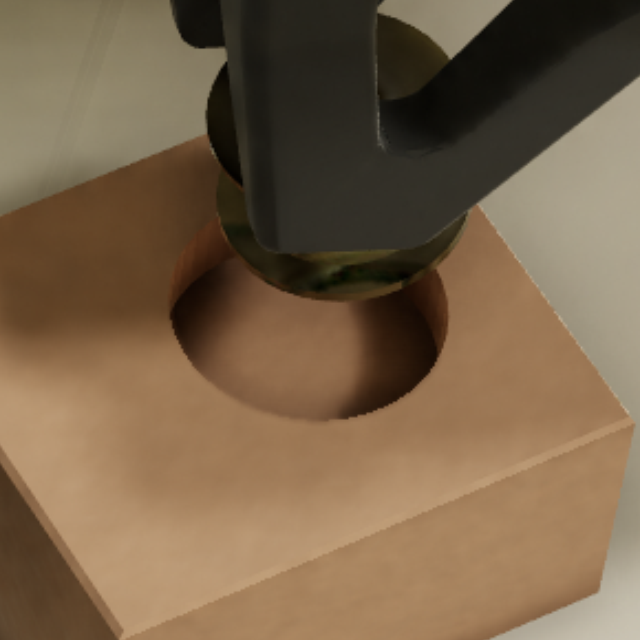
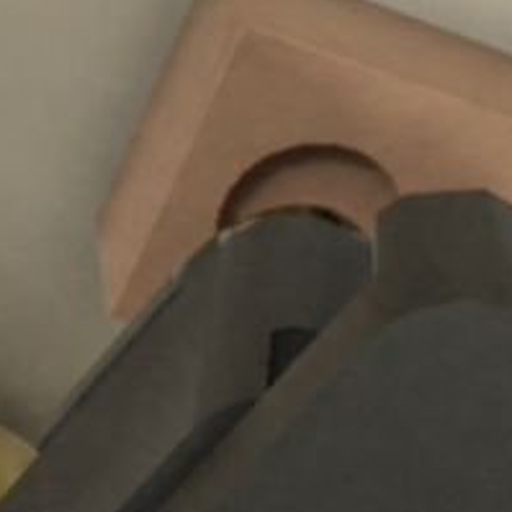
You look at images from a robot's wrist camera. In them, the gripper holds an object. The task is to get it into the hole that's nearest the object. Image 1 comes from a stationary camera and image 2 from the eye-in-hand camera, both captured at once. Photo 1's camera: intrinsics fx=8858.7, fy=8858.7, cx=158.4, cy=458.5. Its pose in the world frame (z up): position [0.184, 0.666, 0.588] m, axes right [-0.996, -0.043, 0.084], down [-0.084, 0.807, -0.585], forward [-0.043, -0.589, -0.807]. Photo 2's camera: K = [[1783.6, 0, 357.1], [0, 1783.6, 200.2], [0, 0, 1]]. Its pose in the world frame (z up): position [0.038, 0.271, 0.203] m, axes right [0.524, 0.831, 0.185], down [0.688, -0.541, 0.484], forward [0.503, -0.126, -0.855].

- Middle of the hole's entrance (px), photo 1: (308, 306)
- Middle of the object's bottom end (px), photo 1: (345, 198)
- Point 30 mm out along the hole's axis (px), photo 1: (346, 74)
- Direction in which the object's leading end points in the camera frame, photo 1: [0.08, 0.58, 0.81]
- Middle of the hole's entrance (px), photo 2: (310, 228)
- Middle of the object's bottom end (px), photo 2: (285, 277)
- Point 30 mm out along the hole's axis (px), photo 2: (358, 372)
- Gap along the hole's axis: 9 mm
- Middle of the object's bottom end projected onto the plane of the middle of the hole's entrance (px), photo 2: (273, 236)
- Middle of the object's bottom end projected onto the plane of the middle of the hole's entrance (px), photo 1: (333, 268)
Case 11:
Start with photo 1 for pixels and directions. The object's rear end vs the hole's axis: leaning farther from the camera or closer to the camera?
Closer
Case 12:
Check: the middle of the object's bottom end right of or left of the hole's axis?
Right
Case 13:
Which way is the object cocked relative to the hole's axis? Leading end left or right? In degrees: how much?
10° right
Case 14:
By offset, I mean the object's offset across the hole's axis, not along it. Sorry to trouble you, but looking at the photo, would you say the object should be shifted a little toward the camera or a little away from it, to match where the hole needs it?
toward
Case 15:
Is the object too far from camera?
Yes
